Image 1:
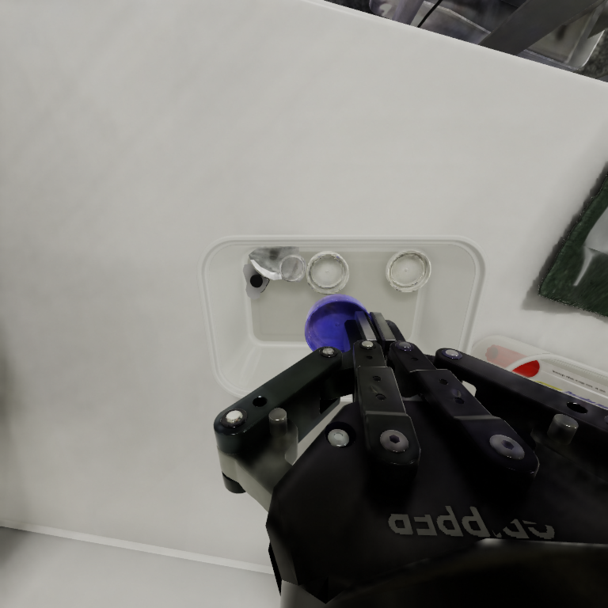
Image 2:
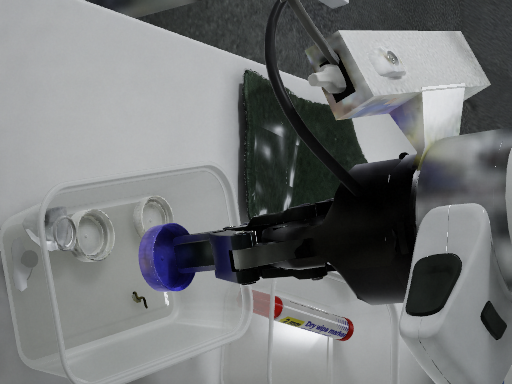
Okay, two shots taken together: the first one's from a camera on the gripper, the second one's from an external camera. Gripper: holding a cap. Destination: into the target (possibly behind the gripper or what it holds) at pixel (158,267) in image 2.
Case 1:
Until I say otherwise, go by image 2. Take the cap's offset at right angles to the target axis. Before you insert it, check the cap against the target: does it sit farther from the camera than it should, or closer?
Closer
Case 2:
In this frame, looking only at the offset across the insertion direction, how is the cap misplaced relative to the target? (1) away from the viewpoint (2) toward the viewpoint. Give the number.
2
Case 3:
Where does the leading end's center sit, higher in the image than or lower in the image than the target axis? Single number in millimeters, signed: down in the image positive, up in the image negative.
-5.2
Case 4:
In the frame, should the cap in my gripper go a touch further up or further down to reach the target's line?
down
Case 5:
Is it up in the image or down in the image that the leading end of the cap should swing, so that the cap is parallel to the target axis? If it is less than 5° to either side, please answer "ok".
ok
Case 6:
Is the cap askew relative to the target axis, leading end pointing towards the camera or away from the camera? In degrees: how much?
0°
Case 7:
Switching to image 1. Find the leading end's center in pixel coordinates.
(337, 323)
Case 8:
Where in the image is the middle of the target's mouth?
(338, 328)
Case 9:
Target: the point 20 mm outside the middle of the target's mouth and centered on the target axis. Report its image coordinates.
(340, 344)
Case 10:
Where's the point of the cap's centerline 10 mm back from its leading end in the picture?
(338, 331)
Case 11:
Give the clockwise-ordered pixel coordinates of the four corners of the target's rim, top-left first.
(195, 240), (493, 240), (454, 400), (219, 396)
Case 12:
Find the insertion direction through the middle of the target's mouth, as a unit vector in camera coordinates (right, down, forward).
[0.04, -0.37, 0.93]
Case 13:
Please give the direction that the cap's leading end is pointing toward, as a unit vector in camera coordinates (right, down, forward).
[0.03, -0.37, 0.93]
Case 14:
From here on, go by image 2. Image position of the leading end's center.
(160, 258)
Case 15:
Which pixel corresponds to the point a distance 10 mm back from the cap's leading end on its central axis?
(173, 257)
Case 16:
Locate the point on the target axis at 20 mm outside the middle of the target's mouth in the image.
(184, 264)
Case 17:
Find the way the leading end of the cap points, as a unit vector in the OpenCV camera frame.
[-0.80, 0.12, 0.59]
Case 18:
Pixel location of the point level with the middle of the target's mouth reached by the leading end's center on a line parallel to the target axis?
(156, 259)
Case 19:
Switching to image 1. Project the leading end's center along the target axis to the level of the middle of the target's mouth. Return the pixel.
(336, 321)
